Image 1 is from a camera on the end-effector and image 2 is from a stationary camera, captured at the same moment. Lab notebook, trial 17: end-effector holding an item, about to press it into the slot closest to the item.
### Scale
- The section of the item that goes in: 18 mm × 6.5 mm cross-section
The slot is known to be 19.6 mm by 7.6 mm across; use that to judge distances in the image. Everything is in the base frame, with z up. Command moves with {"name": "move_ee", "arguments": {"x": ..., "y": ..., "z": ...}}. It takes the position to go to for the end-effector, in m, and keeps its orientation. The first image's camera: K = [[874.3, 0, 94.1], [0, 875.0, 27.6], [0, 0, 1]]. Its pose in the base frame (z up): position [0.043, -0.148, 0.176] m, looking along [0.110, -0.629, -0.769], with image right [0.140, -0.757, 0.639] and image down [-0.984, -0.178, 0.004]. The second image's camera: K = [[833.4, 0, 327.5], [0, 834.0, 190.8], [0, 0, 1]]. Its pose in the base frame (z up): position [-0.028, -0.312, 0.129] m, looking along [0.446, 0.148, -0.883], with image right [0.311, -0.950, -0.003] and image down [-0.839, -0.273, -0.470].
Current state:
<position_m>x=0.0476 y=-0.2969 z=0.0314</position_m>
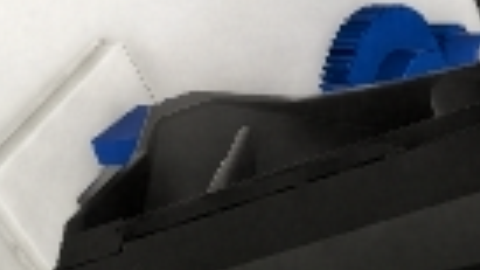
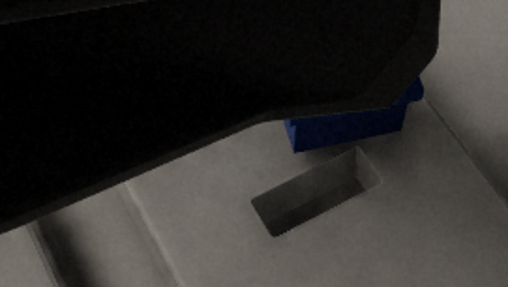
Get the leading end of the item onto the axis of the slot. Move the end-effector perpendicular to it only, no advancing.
{"name": "move_ee", "arguments": {"x": 0.0356, "y": -0.2966, "z": 0.0314}}
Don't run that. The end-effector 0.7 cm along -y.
{"name": "move_ee", "arguments": {"x": 0.0476, "y": -0.3039, "z": 0.0314}}
